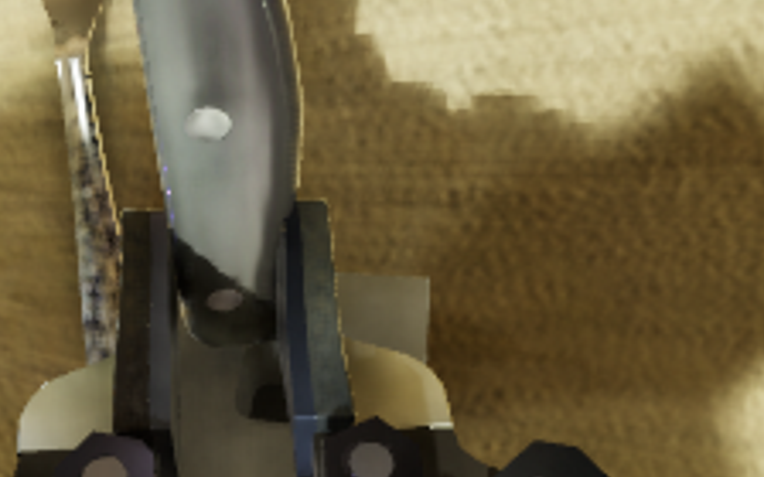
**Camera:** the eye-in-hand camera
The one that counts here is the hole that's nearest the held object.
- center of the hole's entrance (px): [310, 383]
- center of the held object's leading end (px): [247, 324]
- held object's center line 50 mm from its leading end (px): [232, 122]
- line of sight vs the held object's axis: 33 degrees
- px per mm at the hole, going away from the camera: 5.2
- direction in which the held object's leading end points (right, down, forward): [0.00, 0.64, 0.77]
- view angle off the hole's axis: 28 degrees
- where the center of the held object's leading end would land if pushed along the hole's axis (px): [250, 337]
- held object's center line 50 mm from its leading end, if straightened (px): [204, 128]

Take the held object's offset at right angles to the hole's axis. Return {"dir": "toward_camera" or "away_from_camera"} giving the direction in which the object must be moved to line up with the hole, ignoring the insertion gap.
{"dir": "toward_camera"}

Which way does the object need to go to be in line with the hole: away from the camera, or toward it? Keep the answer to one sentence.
It needs to go toward the camera.

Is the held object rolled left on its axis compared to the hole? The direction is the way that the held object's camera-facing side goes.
no

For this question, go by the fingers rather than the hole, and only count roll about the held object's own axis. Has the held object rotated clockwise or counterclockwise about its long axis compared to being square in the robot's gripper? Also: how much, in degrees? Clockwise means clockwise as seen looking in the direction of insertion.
counterclockwise, 2 degrees

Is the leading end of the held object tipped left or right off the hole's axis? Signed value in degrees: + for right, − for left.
-4

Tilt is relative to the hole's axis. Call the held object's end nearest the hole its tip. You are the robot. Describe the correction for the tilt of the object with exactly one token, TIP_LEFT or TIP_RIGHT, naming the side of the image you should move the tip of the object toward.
TIP_RIGHT

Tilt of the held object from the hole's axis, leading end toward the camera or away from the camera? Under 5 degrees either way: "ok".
ok
